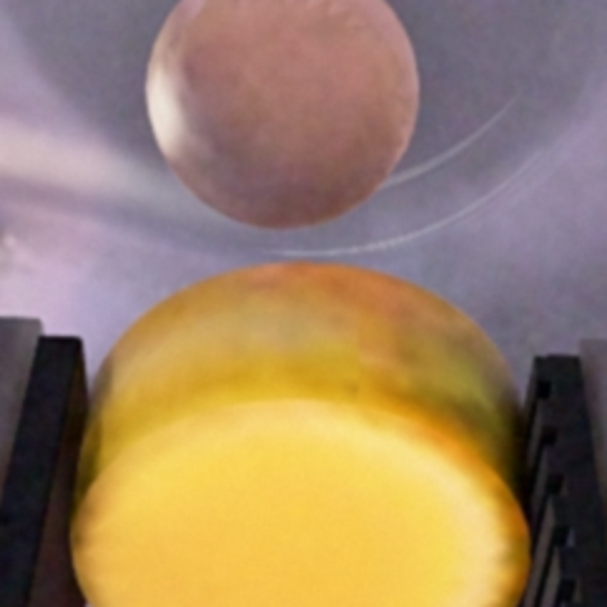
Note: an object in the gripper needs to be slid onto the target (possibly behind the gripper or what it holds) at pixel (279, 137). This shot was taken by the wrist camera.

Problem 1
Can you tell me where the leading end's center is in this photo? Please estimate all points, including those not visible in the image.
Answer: (301, 426)

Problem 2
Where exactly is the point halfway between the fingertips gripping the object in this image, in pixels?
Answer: (299, 451)

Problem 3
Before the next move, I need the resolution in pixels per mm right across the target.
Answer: 11.6

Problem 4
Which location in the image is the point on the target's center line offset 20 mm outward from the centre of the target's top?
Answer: (263, 270)

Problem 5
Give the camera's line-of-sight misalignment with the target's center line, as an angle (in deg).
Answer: 30 degrees

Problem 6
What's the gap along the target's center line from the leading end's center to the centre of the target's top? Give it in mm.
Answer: 29.2 mm

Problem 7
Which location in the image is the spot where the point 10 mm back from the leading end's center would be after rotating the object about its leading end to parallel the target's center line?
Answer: (294, 519)

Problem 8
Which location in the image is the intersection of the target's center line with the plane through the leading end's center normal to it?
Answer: (254, 343)

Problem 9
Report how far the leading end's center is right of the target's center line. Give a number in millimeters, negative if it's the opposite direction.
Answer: 4.0

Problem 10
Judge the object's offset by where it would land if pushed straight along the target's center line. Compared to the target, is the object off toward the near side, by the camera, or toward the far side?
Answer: Toward the far side, 7.3 mm.

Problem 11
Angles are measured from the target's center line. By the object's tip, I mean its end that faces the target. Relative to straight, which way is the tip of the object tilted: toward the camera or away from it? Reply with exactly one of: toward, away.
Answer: toward

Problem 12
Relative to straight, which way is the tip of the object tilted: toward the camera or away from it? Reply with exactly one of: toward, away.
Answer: toward
